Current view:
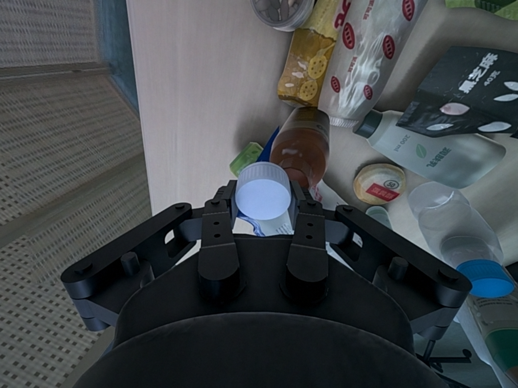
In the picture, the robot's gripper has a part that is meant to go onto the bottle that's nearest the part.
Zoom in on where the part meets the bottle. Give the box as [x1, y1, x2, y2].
[190, 90, 340, 240]
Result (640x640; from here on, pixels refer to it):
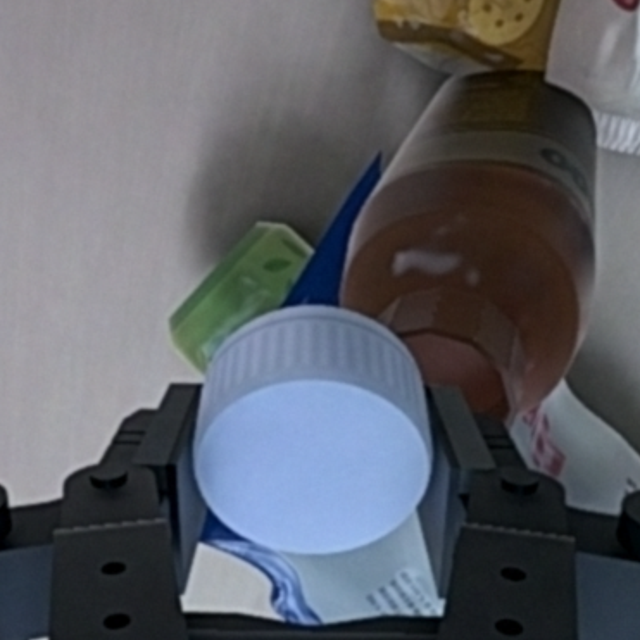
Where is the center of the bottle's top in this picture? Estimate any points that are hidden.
(430, 403)
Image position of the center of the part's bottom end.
(312, 396)
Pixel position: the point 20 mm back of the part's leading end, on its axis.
(312, 471)
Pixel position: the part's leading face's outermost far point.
(286, 474)
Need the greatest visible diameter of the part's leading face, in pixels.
218 px
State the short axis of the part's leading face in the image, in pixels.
174 px
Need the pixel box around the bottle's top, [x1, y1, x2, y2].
[348, 327, 517, 471]
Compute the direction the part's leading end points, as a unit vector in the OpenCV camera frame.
[0.02, -0.64, 0.77]
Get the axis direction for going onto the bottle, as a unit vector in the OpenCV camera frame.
[0.29, -0.57, 0.77]
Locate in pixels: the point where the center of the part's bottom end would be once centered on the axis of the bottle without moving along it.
(414, 454)
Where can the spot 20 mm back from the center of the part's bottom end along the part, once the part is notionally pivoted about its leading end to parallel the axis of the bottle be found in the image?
(278, 462)
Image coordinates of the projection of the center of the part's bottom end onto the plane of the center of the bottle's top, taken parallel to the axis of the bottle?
(336, 349)
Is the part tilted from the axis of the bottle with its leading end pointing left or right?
Left
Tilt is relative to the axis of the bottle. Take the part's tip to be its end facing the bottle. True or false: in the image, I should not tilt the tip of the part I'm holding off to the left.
True
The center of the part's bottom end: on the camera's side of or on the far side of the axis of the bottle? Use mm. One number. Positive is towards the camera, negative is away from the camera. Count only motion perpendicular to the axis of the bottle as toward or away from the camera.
+3.6
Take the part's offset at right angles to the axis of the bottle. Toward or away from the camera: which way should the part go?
Away from the camera
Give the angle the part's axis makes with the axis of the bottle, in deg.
16 degrees
